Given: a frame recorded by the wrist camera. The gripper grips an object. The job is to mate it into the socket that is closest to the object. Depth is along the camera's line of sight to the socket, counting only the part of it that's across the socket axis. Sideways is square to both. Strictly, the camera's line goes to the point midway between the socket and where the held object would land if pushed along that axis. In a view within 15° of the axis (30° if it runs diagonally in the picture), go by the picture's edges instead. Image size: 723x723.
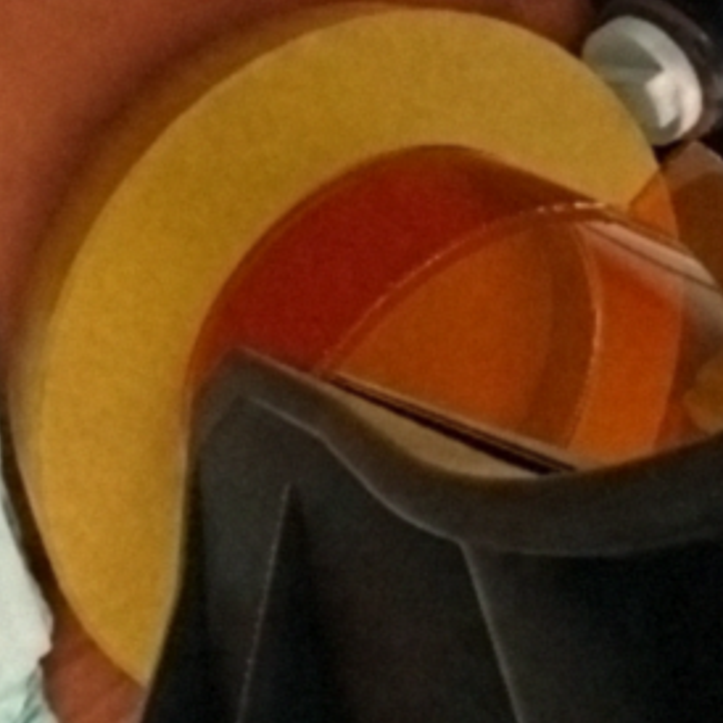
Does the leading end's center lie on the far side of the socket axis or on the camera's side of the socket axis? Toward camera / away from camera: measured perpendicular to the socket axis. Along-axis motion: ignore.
Camera's side

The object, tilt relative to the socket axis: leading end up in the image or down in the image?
Up

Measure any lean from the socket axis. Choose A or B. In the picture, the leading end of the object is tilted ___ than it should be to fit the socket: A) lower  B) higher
B
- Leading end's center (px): [411, 377]
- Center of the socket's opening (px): [415, 376]
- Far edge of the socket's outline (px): [549, 480]
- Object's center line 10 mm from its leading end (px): [440, 405]
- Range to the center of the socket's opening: 19.0 cm
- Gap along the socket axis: 9.1 mm
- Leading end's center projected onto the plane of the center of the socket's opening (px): [386, 358]
